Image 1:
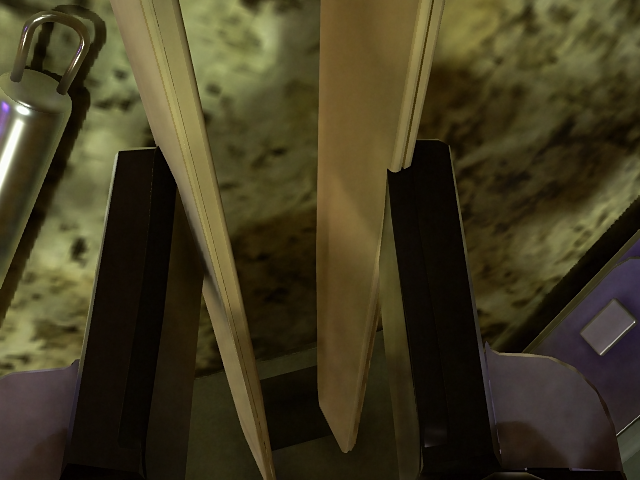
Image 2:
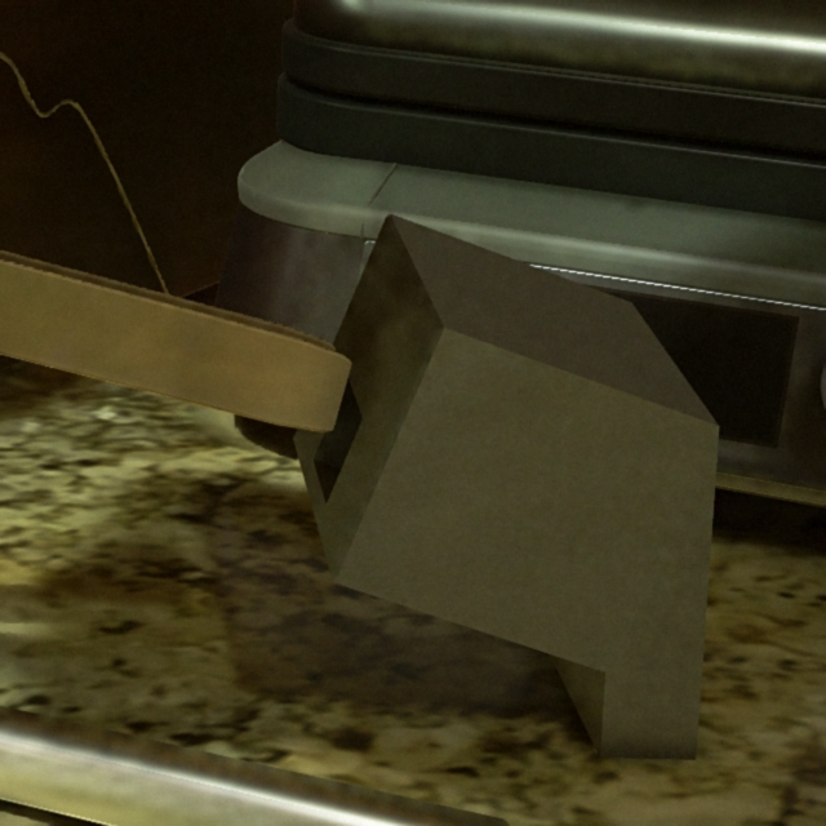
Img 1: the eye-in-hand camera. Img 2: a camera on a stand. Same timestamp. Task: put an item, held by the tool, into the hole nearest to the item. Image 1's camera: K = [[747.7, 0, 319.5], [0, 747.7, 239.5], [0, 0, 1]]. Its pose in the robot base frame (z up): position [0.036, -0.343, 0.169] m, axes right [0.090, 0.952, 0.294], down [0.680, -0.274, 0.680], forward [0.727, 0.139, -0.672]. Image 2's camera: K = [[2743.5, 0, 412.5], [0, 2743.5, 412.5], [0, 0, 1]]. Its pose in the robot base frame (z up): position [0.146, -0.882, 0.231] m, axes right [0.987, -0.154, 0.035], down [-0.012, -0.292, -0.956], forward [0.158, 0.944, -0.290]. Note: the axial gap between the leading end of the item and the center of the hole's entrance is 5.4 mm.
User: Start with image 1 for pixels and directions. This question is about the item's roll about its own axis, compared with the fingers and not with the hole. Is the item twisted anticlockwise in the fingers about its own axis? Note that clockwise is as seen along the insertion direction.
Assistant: yes
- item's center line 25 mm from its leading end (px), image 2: (219, 358)
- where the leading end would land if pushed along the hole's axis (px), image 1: (298, 447)
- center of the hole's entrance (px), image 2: (337, 439)
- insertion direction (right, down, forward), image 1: [-0.02, 0.40, 0.92]
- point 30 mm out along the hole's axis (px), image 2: (205, 394)
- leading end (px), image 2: (333, 388)
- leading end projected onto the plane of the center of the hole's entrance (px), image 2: (357, 396)
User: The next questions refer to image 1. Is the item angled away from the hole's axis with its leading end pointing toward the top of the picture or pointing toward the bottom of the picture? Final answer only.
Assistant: down
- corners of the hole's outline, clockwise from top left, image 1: (241, 385), (330, 361), (349, 429), (257, 455)
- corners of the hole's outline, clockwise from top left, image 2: (347, 377), (362, 418), (326, 504), (313, 459)
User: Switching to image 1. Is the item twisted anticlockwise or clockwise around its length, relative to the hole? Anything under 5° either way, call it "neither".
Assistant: anticlockwise
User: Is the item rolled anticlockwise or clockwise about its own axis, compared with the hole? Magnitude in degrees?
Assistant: 10.8° anticlockwise
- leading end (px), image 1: (298, 444)
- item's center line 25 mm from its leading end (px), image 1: (296, 419)
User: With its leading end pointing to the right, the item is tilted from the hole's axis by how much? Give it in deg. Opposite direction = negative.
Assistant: +0.5
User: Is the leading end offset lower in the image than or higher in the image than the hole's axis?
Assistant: lower
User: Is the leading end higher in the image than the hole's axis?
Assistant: no
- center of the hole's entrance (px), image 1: (294, 407)
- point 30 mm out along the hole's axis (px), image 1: (293, 383)
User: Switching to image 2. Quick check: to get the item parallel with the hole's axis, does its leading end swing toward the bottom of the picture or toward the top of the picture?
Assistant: down
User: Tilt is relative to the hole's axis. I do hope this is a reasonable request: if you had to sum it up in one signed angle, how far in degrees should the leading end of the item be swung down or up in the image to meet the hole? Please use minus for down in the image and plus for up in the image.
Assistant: -4.5°
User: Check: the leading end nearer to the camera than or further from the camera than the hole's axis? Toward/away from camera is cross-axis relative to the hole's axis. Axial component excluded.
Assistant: nearer
